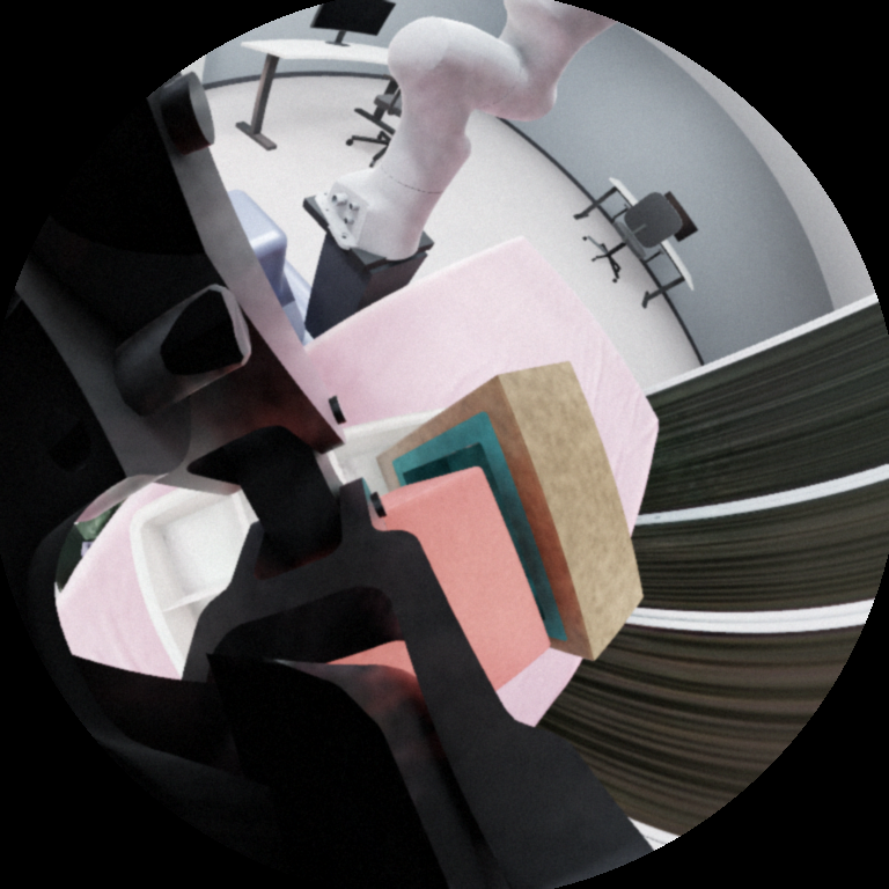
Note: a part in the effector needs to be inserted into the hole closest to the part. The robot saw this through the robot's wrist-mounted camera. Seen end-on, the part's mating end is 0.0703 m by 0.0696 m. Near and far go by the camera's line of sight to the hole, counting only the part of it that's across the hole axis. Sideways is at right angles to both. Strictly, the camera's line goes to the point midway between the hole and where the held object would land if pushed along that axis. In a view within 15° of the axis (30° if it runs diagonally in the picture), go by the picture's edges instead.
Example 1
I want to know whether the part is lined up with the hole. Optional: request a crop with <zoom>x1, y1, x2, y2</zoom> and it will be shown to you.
<zoom>370, 410, 740, 780</zoom>
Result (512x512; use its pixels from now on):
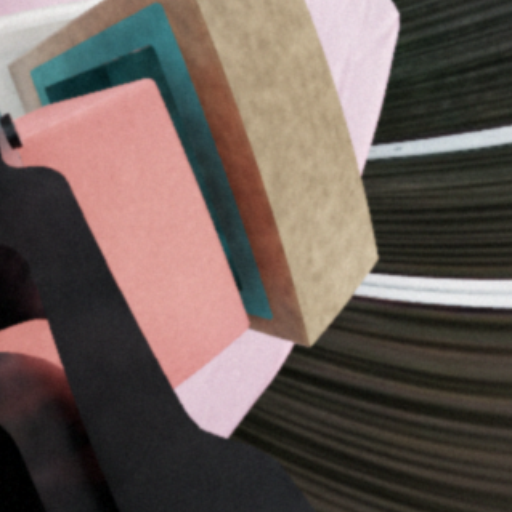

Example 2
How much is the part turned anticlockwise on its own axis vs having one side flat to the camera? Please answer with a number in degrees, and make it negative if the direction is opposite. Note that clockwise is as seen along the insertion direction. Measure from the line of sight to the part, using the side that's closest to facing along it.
-20

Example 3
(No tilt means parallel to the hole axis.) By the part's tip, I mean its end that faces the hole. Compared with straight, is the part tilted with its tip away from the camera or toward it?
It's tilted with its tip toward the camera.

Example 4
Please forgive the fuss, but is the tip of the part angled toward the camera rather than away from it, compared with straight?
Yes

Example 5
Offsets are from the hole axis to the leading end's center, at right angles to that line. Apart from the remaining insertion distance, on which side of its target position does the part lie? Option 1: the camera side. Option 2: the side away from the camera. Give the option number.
1

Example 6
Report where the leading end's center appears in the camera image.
[136, 201]

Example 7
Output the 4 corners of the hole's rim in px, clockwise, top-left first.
[43, 87], [152, 43], [244, 292], [111, 252]

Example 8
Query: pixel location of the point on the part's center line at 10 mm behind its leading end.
[108, 217]

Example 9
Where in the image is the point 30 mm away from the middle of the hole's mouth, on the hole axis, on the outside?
[44, 220]

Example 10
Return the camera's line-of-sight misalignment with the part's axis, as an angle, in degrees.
67

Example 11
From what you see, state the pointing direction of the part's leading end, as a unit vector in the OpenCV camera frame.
[0.82, -0.33, 0.47]

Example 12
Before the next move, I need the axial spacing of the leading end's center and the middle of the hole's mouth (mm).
6

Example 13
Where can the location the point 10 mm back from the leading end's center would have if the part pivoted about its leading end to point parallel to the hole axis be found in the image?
[108, 217]

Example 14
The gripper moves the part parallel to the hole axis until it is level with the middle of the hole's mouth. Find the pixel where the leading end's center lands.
[150, 192]

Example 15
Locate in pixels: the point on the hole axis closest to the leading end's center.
[113, 184]

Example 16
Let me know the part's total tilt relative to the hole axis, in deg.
4
